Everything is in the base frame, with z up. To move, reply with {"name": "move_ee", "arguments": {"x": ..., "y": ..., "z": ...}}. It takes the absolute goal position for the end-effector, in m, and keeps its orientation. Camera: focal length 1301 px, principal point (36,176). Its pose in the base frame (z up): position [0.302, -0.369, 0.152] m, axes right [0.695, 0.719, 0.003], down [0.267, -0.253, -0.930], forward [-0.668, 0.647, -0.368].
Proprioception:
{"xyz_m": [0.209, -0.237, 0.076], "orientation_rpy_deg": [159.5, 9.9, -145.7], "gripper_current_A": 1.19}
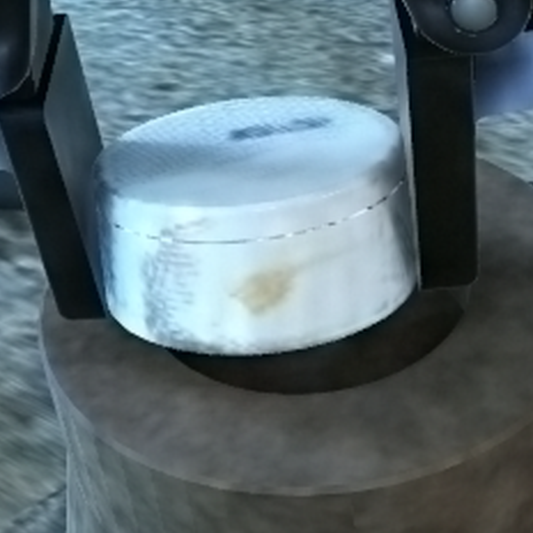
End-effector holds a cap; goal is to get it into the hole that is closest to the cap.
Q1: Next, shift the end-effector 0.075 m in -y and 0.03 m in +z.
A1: {"name": "move_ee", "arguments": {"x": 0.209, "y": -0.312, "z": 0.106}}
